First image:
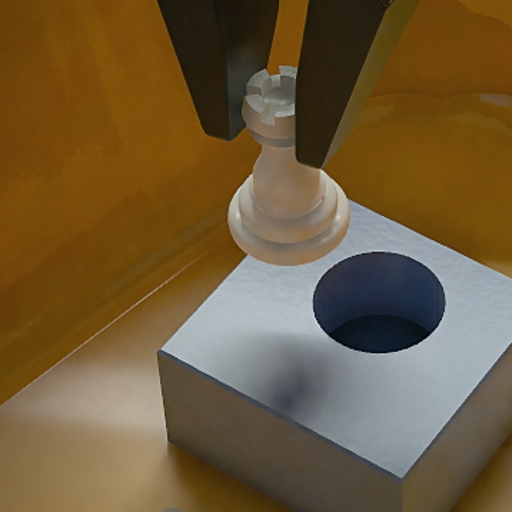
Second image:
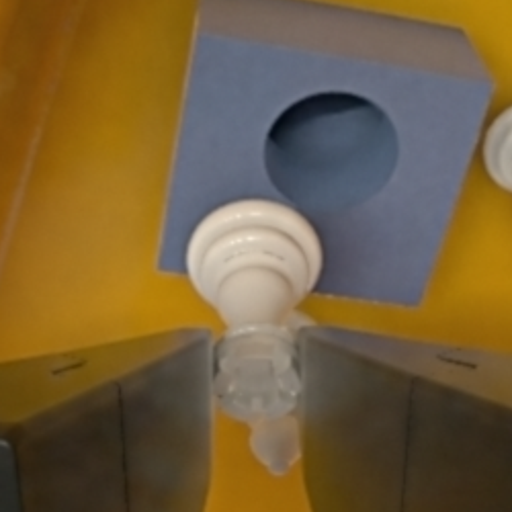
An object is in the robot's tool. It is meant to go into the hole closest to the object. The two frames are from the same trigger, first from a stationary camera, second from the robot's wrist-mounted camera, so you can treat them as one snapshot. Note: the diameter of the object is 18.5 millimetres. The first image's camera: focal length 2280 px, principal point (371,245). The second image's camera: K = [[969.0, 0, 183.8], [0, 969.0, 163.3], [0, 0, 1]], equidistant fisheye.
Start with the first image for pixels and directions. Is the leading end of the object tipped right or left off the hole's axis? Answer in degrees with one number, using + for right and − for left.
0

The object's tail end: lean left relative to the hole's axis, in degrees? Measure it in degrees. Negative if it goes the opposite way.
0

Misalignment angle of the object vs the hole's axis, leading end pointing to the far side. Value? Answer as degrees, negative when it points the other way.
0
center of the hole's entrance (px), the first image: (379,301)
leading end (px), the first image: (289,223)
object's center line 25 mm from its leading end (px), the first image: (281,107)
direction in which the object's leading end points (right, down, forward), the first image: [0.02, 0.66, 0.75]
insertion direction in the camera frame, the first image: [0.01, 0.66, 0.75]
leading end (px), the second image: (254,252)
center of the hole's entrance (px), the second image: (331,153)
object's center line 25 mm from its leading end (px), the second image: (256,372)
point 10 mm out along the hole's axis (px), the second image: (337,186)
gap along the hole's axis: 19 mm
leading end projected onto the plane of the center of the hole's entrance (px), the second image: (252,184)
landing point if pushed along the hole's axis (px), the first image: (294,303)
